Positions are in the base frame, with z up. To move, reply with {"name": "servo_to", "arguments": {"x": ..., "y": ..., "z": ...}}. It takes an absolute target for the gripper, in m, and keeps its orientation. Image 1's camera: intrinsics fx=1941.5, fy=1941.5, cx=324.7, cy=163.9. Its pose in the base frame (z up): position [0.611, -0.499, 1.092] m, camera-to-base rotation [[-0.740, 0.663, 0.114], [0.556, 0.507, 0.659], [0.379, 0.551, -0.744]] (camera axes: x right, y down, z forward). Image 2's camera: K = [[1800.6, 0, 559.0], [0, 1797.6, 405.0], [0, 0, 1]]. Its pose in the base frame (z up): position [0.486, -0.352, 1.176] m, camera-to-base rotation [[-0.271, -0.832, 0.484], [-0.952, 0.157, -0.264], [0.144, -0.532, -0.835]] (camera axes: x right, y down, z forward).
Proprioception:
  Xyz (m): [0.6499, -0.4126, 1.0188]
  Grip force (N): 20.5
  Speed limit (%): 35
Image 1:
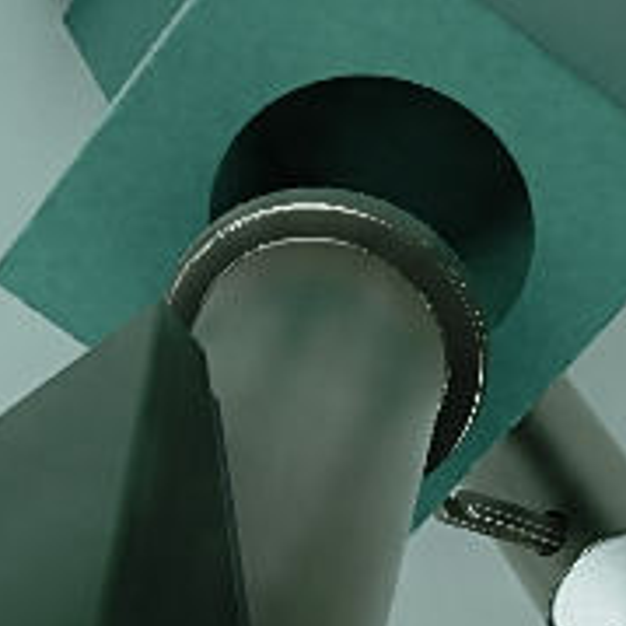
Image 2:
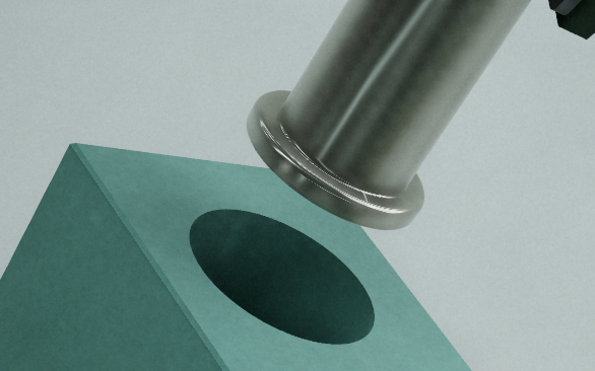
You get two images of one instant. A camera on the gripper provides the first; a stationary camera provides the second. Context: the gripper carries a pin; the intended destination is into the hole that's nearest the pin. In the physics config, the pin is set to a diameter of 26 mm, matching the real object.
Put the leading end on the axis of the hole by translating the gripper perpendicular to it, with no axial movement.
{"name": "servo_to", "arguments": {"x": 0.6474, "y": -0.4134, "z": 1.0190}}

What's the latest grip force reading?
20.5 N
